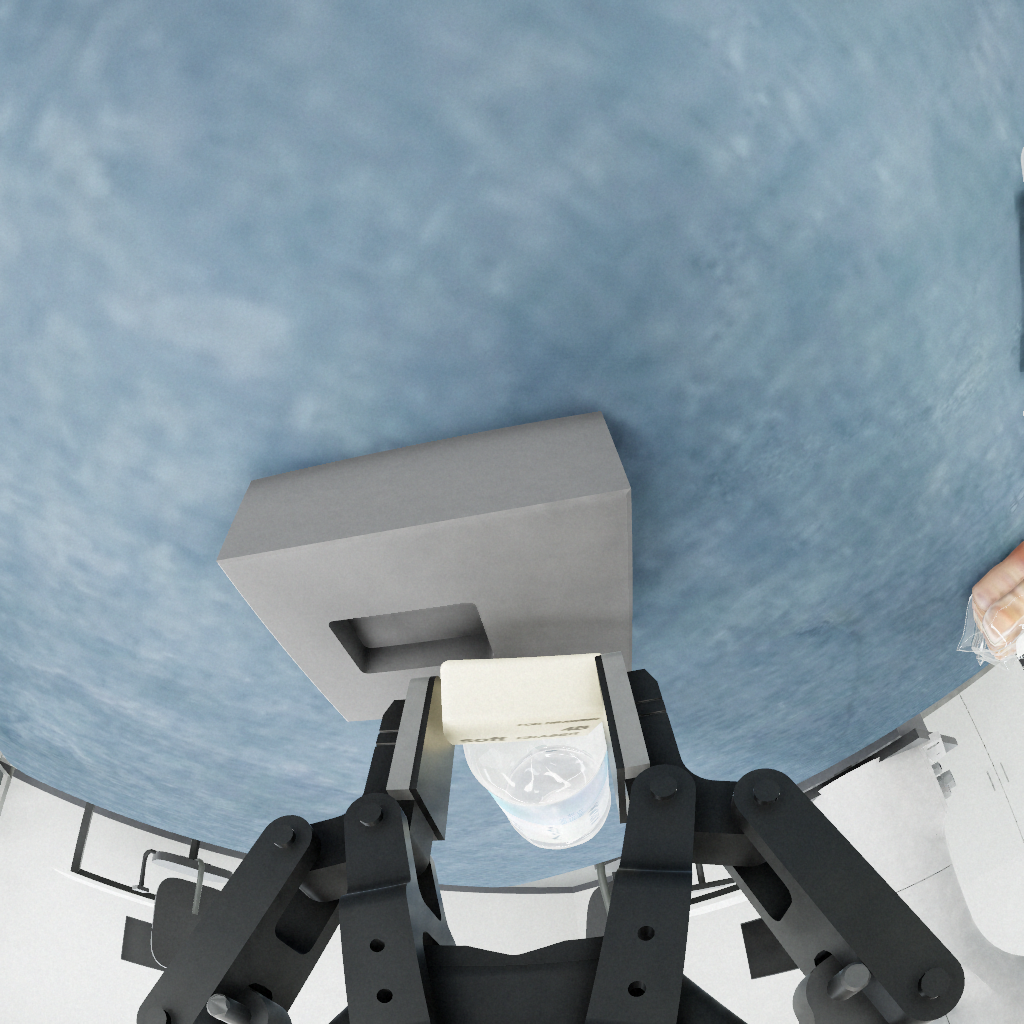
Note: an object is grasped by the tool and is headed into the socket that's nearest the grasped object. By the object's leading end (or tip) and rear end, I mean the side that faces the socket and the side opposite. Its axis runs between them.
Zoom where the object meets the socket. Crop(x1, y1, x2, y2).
crop(190, 390, 790, 990)
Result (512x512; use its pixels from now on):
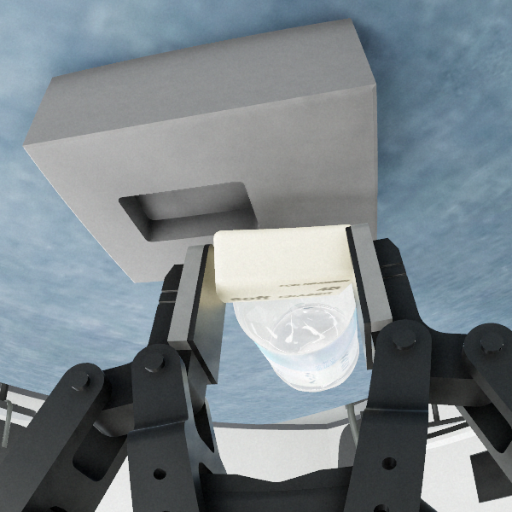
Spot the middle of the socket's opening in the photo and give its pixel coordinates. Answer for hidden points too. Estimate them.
(190, 214)
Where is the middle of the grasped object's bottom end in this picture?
(280, 241)
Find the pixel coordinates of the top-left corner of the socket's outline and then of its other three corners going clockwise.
(115, 197), (242, 180), (260, 228), (147, 242)
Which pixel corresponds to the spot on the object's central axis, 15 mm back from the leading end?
(285, 288)
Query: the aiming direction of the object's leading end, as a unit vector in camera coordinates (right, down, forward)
[-0.09, -0.81, 0.59]
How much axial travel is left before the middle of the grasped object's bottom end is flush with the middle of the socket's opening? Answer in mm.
13.7 mm
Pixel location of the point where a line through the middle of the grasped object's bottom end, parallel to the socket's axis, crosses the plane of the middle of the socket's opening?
(277, 205)
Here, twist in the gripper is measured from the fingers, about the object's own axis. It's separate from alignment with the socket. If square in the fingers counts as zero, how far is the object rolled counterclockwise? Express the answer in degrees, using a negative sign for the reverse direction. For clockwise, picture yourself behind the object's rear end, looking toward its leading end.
-15
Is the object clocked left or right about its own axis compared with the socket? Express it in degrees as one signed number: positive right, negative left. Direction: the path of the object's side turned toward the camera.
15
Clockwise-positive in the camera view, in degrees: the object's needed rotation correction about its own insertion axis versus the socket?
-15°
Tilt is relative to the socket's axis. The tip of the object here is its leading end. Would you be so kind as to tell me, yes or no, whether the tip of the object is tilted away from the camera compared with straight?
No
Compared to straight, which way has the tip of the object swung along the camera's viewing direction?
Toward the camera
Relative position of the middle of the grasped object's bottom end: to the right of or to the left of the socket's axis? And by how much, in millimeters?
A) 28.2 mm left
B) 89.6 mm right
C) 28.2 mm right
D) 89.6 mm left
C
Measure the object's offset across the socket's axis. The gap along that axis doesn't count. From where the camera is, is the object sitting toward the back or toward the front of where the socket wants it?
front
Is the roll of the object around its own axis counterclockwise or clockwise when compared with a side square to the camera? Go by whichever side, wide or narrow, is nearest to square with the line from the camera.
Clockwise
